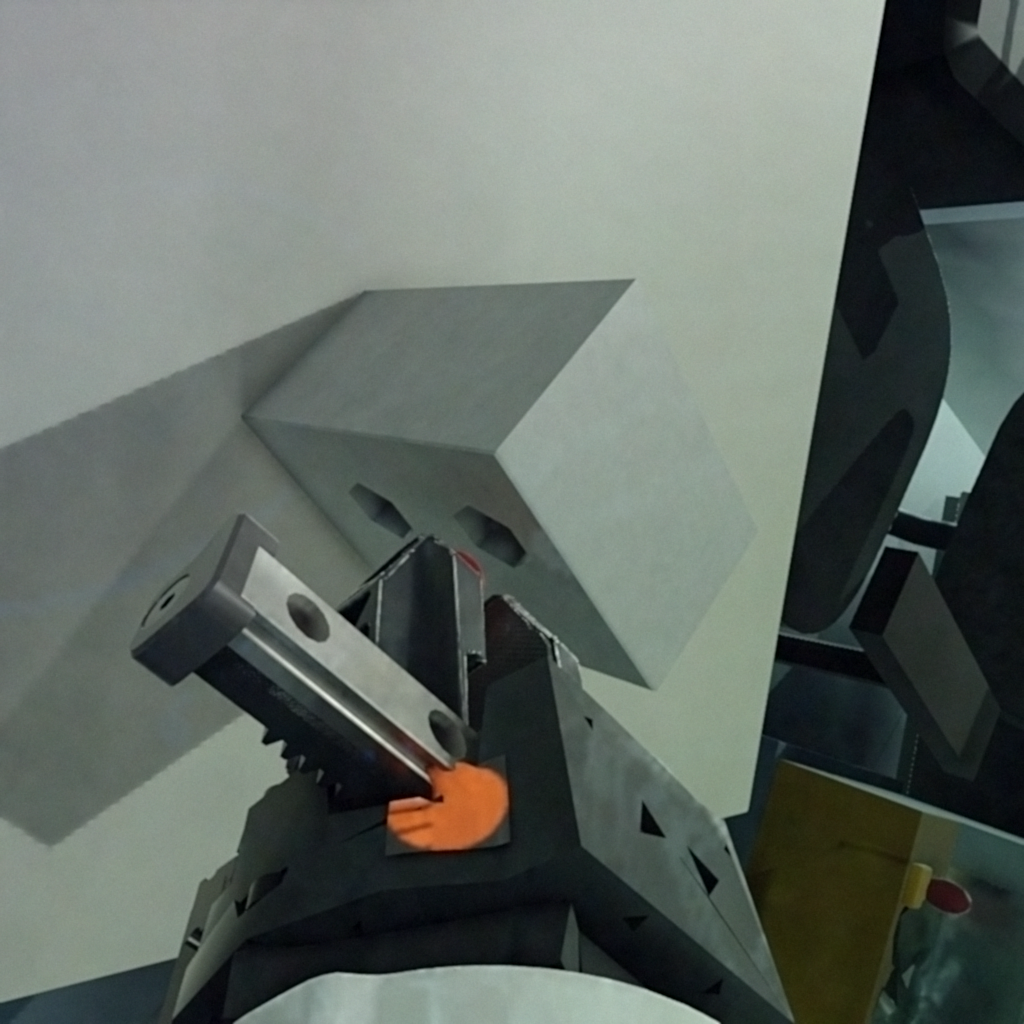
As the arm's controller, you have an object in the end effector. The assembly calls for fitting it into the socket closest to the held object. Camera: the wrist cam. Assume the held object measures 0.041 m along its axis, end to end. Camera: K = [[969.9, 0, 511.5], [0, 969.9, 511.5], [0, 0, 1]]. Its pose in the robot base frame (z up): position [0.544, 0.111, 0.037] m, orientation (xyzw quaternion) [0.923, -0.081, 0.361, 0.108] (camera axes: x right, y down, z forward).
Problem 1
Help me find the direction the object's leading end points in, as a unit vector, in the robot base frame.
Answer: [0.78, 0.61, 0.13]
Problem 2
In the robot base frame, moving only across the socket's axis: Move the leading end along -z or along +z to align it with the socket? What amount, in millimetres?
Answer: -z, 2.7 mm
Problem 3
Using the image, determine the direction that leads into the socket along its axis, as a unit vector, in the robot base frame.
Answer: [0.83, 0.56, 0.00]
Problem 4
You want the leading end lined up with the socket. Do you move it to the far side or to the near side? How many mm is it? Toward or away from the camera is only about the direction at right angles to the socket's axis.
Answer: Far side, 4.0 mm
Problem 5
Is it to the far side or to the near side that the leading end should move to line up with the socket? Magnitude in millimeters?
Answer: Far side, 4.0 mm
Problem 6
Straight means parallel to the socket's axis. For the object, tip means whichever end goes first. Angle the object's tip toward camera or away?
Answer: away
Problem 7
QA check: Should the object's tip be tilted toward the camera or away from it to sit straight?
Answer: The tip should be tilted 9° away from the camera.
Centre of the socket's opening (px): (491, 537)
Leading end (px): (471, 557)
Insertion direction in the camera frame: [0.56, -0.72, 0.40]
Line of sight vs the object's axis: 79 deg
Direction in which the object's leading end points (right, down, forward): [0.61, -0.75, 0.25]
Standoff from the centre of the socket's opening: 7.5 mm
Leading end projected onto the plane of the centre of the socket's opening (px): (493, 529)
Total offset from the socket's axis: 4.1 mm
